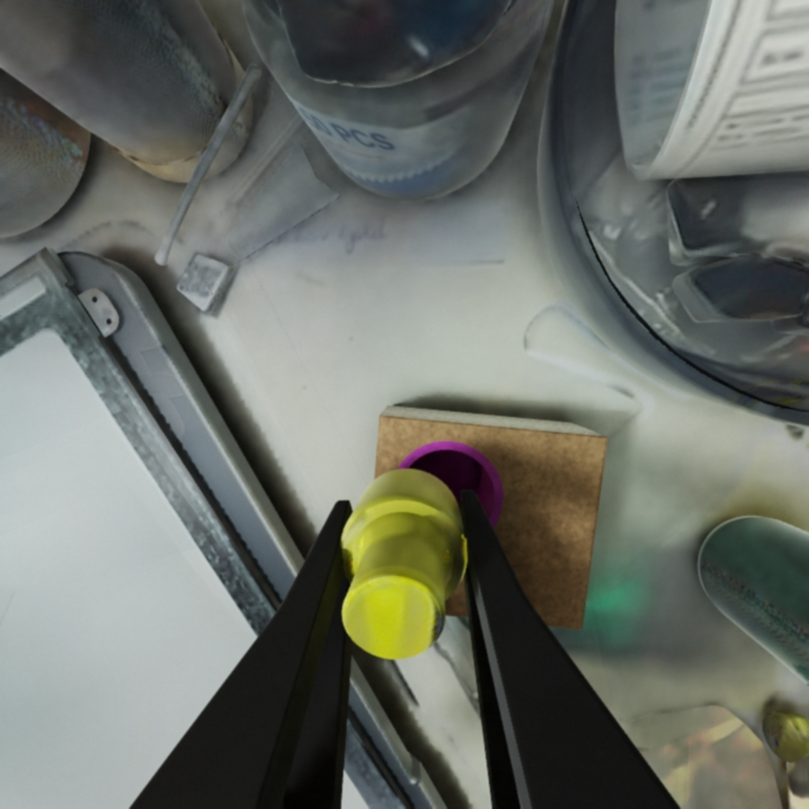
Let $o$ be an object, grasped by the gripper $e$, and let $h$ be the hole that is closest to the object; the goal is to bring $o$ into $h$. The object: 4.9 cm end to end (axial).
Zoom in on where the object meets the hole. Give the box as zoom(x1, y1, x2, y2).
zoom(260, 390, 590, 720)
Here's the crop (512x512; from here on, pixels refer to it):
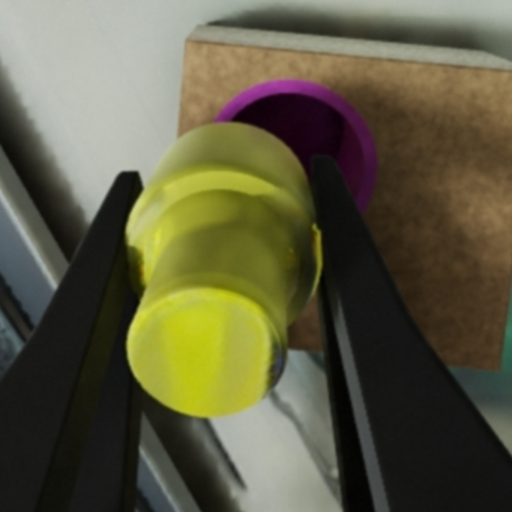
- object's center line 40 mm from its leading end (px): (212, 316)
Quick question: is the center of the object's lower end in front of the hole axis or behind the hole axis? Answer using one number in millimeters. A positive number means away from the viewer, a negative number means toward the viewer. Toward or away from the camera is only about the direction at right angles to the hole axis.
1.0
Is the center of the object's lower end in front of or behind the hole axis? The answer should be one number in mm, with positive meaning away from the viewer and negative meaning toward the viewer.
1.0
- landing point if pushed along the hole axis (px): (232, 174)
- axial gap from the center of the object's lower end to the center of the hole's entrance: 15.3 mm
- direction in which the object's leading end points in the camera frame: [0.06, -0.08, 0.99]
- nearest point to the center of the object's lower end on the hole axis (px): (294, 192)
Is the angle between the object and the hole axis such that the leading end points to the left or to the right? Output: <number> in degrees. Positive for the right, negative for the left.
1
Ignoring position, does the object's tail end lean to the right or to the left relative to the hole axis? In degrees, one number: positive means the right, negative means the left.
-1
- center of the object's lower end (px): (230, 201)
